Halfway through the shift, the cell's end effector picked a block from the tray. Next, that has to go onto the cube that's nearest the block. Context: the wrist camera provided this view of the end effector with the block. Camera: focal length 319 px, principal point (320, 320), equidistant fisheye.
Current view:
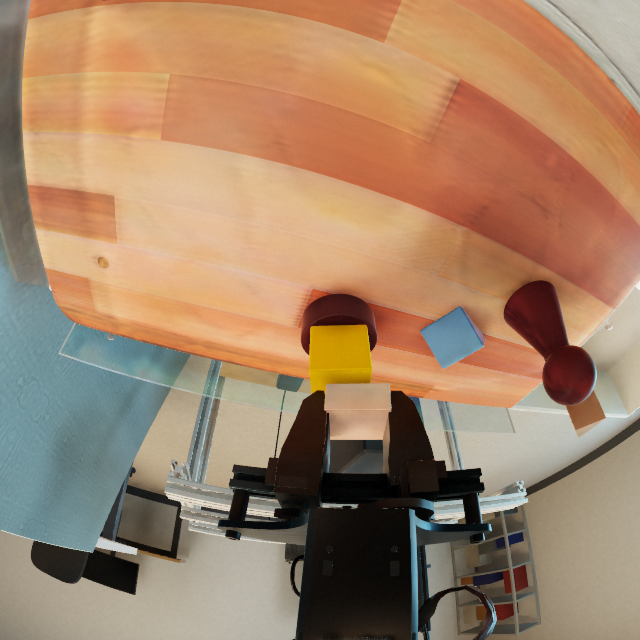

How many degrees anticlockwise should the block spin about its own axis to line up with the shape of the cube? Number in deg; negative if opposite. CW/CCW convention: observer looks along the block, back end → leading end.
-3

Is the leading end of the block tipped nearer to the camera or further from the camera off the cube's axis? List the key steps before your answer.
Leading end at (357, 400)
10 mm back along its center line: (357, 418)
If it were straight, that would be at (359, 419)
The difference has a component of 0.5 px nearer to the camera
At about 0.99 px/mm, that's 0.5 / 0.99 = 0.5 mm
Its back end leans asin(0.5 / 10) = 3° that way, so its leading end points further from the camera
So: Further

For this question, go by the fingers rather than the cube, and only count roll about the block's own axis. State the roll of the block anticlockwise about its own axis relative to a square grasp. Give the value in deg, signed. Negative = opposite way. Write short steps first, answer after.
Across its leading end, its midline runs from (328, 400) to (387, 400)
Square in the fingers, that would run from (328, 399) to (387, 400)
So it's rolled about 2° anticlockwise
So: 2

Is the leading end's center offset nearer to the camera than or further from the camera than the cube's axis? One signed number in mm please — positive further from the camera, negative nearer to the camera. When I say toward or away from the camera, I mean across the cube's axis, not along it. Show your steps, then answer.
Leading end at (357, 400), cube at (340, 387)
Gap along the axis ≈ 4.6 mm
Pushed straight on, it lands at (357, 392)
Its miss has a component of 5.6 px further from the camera
Scale that way ≈ 1.12 px/mm
Offset = 5.6 / 1.12 = 5.0 mm
So: 5.0

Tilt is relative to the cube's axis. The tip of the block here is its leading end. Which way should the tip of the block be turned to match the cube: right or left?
Left
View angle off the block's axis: 56 deg
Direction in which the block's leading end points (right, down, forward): [0.07, -0.67, 0.74]
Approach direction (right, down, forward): [0.01, -0.70, 0.71]
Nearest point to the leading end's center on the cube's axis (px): (340, 396)
